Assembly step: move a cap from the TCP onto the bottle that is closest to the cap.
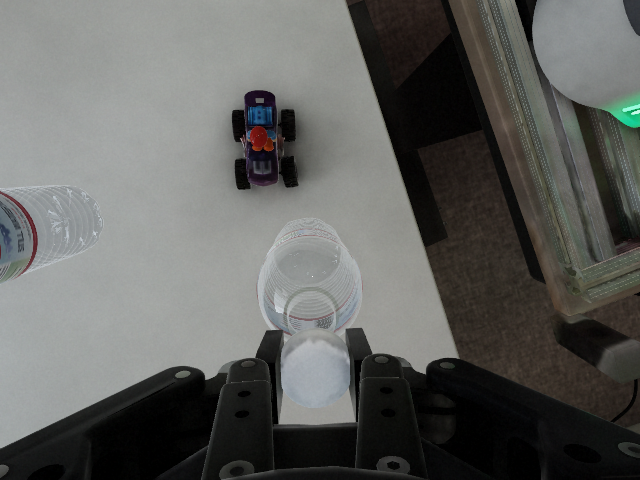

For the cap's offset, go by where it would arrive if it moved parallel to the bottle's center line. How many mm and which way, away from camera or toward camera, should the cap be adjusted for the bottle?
6.7 mm toward the camera.

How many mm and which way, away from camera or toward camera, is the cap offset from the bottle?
6.7 mm away from the camera.

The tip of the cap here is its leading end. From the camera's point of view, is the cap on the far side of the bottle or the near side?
The far side

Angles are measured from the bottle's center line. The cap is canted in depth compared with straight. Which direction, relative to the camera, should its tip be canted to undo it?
Toward the camera

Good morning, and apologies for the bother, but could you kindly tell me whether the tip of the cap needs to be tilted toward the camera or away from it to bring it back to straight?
Toward
